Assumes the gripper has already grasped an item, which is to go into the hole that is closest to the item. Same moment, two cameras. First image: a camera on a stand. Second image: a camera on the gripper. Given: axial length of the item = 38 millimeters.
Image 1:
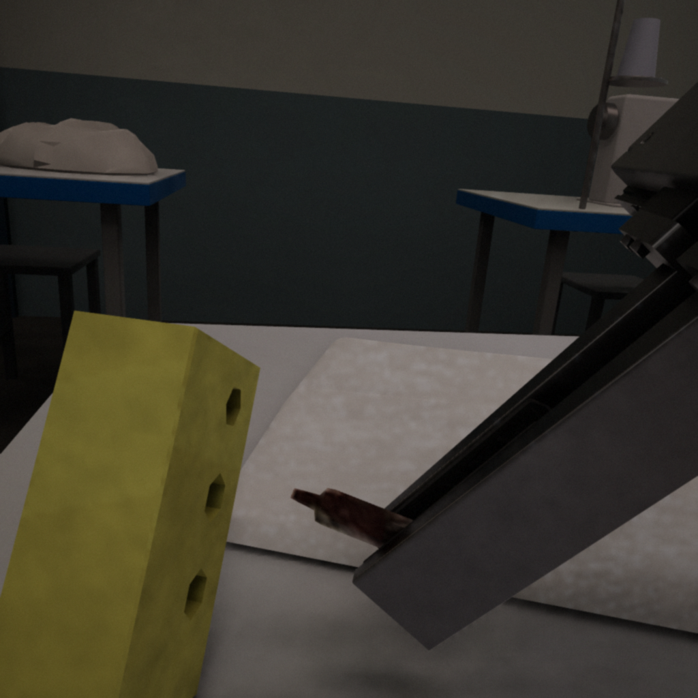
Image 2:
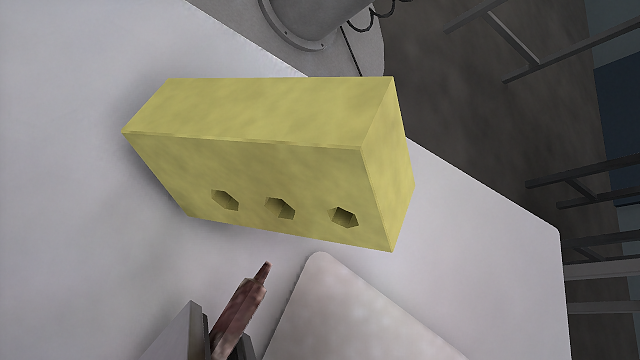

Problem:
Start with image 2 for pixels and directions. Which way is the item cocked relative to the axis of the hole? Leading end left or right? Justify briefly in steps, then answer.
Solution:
Leading end at x=269, y=262
20 mm back along its center line: x=229, y=327
If it were straight, that would be at x=235, y=328
The difference has a component of 5.4 px left
At about 3.84 px/mm, that's 5.4 / 3.84 = 1.4 mm
Its tail end leans asin(1.4 / 20) = 4° that way, so its leading end points right
Final answer: right
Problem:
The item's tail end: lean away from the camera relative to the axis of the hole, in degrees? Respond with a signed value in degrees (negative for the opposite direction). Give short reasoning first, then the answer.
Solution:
If it were straight, the item would be seen about 68° from end-on
It's seen about 82° from end-on
Its tail end leans 82 - 68 = 14° away from the camera, so its leading end points towards the camera
Final answer: 14
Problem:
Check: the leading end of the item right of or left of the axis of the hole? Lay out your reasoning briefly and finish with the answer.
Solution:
Leading end at x=269, y=262, hole at x=279, y=208
Gap along the axis ≈ 16.8 mm
Pushed straight in, it lands at x=293, y=215
Its miss has a component of 15.7 px right
Scale that way ≈ 3.31 px/mm
Offset = 15.7 / 3.31 = 4.7 mm
Final answer: right
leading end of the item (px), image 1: x=292, y=493
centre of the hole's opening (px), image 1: x=215, y=497
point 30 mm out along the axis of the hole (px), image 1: x=344, y=521
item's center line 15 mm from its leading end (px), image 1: x=353, y=517
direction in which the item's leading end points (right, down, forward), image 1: [-0.93, -0.35, 0.05]
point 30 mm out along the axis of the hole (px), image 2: x=231, y=296
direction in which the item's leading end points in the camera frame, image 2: [0.49, -0.80, 0.35]
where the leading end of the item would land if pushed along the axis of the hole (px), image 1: x=222, y=480
